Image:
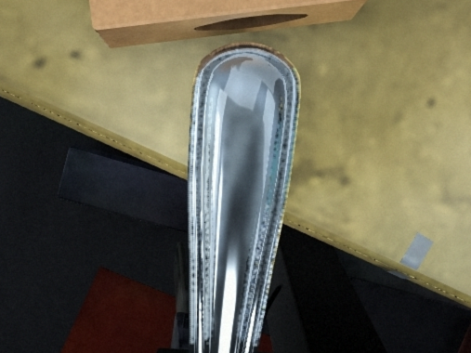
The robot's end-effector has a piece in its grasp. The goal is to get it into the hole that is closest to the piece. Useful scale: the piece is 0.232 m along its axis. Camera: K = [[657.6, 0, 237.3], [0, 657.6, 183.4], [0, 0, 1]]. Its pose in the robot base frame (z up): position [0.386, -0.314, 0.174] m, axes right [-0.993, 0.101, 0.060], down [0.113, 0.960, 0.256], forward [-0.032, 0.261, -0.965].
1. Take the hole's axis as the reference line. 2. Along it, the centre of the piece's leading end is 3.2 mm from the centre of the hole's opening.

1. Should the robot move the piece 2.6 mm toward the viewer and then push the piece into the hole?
Not yet. Swing the piece's tail end 13° to the right, pivoting on its leading end. Then make that move, and push it straight in.
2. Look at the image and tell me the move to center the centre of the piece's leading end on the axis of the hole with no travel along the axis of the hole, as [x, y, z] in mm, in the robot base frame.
[-0.2, -0.7, 2.6]
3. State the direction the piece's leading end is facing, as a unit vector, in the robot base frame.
[-0.21, -0.95, -0.24]
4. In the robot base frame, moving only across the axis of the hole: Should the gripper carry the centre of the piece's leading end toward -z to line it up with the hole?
No
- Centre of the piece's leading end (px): [251, 42]
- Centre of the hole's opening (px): [251, 22]
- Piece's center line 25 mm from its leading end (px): [239, 171]
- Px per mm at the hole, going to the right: 5.3
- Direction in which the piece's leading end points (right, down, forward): [0.09, -1.00, 0.00]
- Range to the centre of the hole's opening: 12.8 cm
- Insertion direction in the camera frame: [-0.12, -0.99, 0.00]
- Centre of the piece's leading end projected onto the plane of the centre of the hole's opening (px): [249, 25]
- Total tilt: 13°
